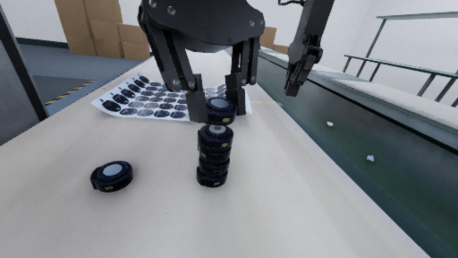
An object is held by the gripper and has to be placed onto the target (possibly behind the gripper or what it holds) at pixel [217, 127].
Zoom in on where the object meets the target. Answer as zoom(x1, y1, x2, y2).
zoom(190, 60, 290, 160)
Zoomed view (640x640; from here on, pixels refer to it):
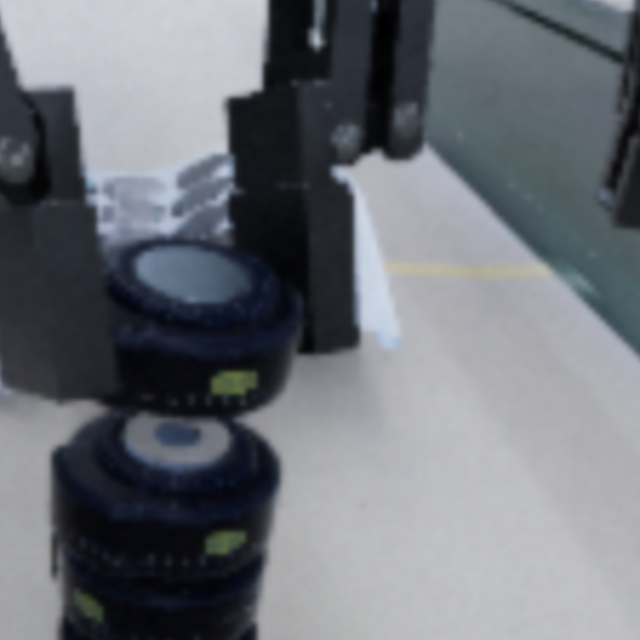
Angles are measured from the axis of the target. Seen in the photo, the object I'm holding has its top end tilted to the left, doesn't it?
No
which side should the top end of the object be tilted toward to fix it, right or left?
left
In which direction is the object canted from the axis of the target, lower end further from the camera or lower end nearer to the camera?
further
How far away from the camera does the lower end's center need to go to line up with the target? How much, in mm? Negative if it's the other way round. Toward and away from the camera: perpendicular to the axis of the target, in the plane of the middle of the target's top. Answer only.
0
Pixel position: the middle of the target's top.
[177, 432]
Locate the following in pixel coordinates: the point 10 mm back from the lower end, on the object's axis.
[182, 288]
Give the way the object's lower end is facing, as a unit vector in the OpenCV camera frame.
[-0.17, 0.81, 0.56]
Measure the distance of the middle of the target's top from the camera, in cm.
14.4 cm
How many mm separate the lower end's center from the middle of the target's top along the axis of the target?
11 mm
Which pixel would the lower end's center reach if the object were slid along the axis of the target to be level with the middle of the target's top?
[165, 430]
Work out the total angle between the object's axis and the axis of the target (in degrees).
5.7 deg
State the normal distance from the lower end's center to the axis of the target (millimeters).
2 mm
